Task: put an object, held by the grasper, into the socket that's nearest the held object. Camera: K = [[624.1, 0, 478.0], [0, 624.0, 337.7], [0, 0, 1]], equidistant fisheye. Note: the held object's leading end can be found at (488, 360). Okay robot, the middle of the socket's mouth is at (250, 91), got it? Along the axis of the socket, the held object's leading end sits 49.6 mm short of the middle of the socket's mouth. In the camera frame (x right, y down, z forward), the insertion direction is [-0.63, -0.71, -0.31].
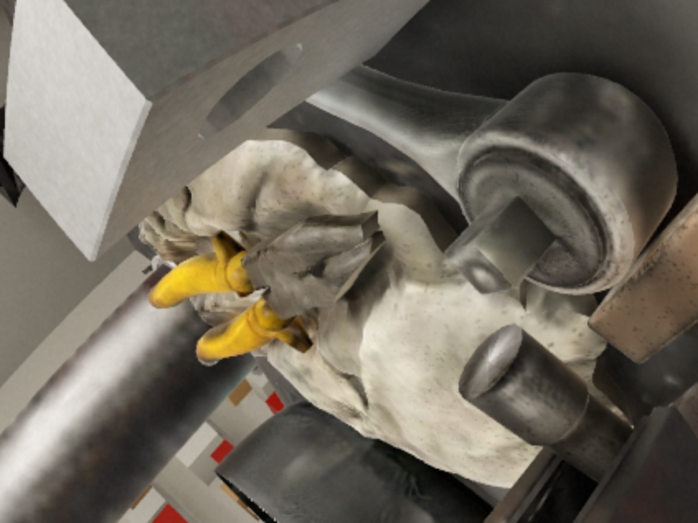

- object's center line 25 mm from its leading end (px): (604, 448)
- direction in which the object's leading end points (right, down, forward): [-0.74, -0.57, -0.35]
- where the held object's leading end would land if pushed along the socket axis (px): (245, 88)

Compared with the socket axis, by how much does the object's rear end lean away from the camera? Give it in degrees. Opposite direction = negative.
2.5

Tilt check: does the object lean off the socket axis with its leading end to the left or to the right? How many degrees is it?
left, 10.2°

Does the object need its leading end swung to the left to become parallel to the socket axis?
no

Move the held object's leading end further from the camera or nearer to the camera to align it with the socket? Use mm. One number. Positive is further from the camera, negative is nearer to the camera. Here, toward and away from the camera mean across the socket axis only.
3.5

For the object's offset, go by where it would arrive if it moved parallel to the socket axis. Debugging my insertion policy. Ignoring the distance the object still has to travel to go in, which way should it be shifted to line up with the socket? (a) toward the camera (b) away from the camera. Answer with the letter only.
b
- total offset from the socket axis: 3.5 mm
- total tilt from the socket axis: 10.5°
